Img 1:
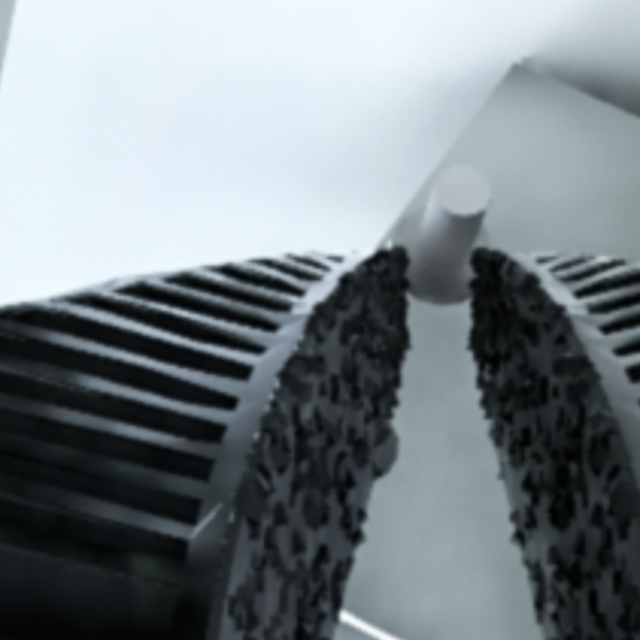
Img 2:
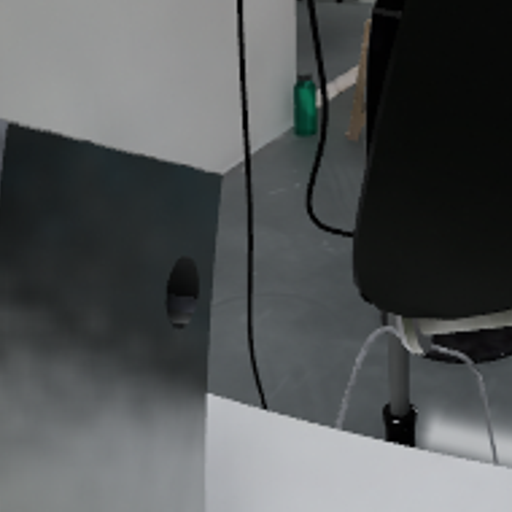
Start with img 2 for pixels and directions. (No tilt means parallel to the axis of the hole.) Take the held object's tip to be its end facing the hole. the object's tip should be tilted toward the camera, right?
yes
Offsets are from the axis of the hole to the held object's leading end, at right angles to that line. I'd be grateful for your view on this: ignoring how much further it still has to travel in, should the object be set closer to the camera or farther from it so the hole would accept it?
farther
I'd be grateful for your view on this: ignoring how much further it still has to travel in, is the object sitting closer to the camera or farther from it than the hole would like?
closer
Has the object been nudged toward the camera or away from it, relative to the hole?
Toward it
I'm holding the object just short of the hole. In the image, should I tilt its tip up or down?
Up
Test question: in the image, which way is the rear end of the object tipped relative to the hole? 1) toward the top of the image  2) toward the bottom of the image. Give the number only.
1
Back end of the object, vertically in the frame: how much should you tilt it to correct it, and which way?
12°, down
